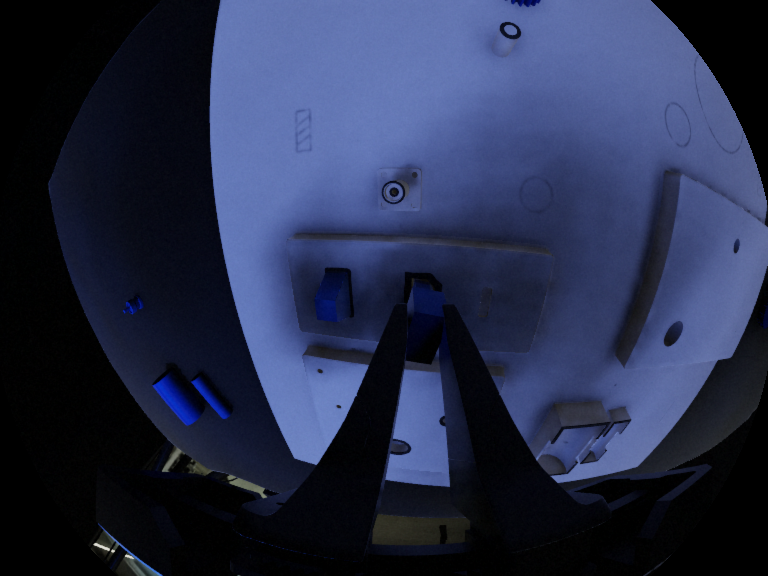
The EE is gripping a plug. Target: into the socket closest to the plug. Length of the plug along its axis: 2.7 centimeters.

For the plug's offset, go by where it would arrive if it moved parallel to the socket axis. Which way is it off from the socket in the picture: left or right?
Left
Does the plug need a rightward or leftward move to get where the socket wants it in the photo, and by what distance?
Rightward, 1.1 mm
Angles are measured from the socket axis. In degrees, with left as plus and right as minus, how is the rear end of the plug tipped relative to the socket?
-8°
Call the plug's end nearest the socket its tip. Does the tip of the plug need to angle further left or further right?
Further right
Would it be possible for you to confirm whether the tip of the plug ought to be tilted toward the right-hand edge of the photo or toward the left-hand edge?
It ought to be tilted toward the right-hand edge.
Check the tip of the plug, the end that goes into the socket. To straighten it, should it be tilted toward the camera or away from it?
Away from it
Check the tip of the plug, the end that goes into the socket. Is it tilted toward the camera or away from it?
Toward the camera
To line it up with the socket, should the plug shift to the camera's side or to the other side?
the other side
